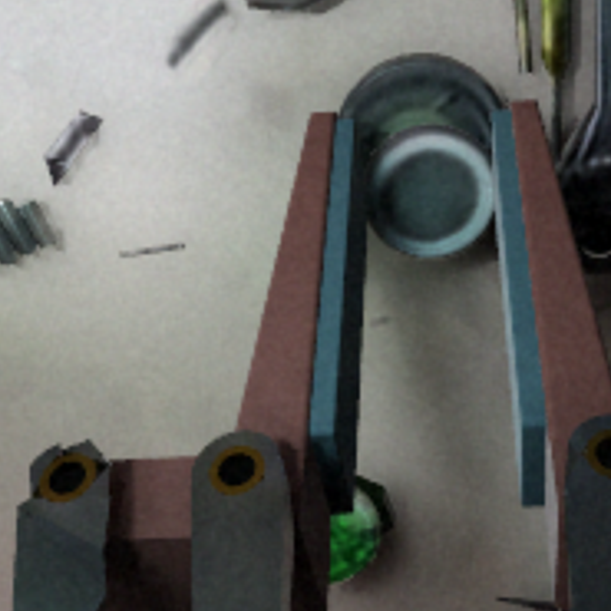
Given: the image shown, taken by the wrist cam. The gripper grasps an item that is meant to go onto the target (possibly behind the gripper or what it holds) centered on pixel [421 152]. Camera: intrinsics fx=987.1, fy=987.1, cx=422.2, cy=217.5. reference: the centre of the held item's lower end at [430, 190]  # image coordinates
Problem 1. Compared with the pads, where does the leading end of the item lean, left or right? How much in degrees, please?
Unclear from this view: somewhere between 21° left and 24° right. I'd look again from closer, or from another side.
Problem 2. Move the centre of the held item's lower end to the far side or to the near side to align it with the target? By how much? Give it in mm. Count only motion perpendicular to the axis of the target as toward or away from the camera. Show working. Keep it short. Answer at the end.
Leading end at [430, 190], target at [421, 152]
Gap along the axis ≈ 6.7 mm
Pushed straight on, it lands at [431, 178]
Its miss has a component of 25.6 px to the far side
Scale that way ≈ 5.37 px/mm
Offset = 25.6 / 5.37 = 4.8 mm
Answer: 4.8 mm to the near side
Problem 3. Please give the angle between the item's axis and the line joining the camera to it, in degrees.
15
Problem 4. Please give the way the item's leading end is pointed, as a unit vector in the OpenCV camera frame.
[0.02, -0.29, 0.96]
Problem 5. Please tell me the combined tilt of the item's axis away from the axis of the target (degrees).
4
